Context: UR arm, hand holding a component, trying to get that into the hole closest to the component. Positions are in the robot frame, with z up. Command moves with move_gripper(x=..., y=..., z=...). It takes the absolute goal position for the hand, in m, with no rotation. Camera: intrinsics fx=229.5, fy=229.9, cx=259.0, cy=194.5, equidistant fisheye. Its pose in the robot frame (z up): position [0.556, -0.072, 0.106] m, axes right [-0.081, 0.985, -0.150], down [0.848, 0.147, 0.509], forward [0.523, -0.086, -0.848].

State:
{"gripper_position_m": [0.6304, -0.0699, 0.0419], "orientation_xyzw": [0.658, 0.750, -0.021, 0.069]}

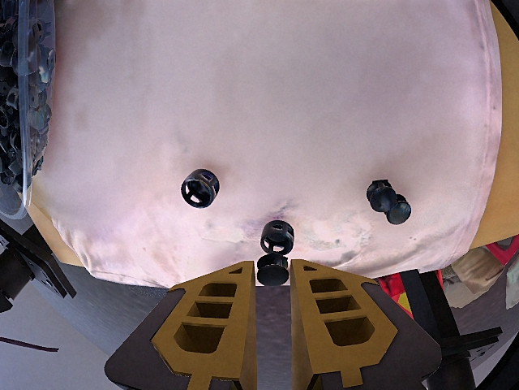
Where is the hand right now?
[0.6304, -0.0699, 0.0419]
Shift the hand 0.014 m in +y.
move_gripper(x=0.6304, y=-0.0559, z=0.0419)
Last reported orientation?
[0.658, 0.750, -0.021, 0.069]
